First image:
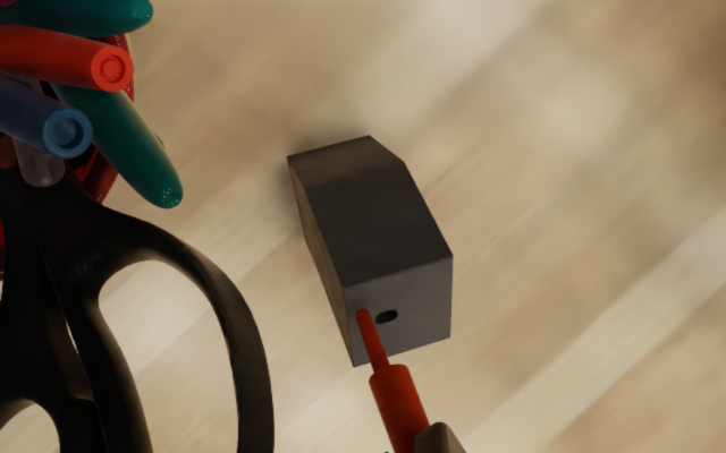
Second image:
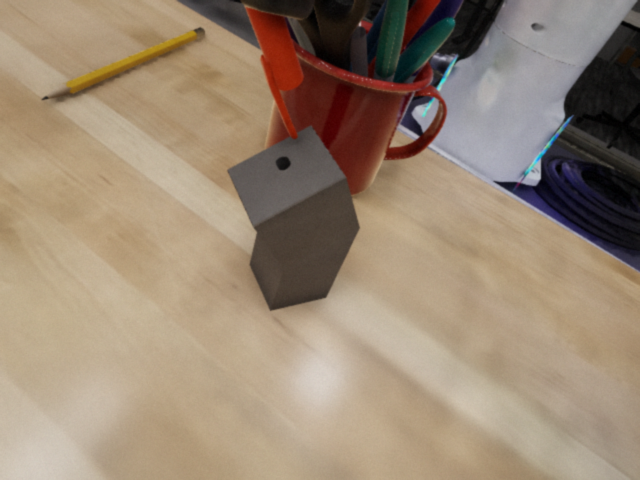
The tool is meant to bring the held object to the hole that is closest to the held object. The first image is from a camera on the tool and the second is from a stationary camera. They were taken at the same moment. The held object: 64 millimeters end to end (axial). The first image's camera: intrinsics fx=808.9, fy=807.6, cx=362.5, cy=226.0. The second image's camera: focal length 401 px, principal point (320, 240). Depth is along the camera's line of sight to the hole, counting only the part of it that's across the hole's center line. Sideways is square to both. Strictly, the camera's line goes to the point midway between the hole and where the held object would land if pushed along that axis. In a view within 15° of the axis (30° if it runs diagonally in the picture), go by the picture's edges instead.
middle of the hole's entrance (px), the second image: (283, 163)

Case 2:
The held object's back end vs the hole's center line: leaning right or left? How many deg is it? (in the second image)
left, 0.1°

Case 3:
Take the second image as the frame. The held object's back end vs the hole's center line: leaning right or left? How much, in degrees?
left, 0.1°
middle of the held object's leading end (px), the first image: (360, 310)

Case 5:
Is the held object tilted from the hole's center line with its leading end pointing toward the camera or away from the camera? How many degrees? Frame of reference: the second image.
toward, 1.1°
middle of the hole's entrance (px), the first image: (386, 316)
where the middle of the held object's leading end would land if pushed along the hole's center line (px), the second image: (295, 140)
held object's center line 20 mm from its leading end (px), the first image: (385, 377)

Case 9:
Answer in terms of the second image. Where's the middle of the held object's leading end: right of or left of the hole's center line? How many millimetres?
right, 7.5 mm

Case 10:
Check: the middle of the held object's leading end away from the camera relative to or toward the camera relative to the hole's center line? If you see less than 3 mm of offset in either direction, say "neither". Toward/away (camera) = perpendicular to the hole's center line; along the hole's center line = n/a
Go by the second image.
away

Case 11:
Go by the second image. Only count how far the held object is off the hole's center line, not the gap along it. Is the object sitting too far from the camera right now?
Yes
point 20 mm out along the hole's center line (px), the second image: (264, 124)
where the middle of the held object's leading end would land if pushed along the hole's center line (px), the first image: (358, 305)
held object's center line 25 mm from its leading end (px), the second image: (272, 82)
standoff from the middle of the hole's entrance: 1.6 mm
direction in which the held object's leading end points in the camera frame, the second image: [0.22, 0.47, 0.86]
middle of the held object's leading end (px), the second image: (294, 137)
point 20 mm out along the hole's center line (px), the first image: (413, 380)
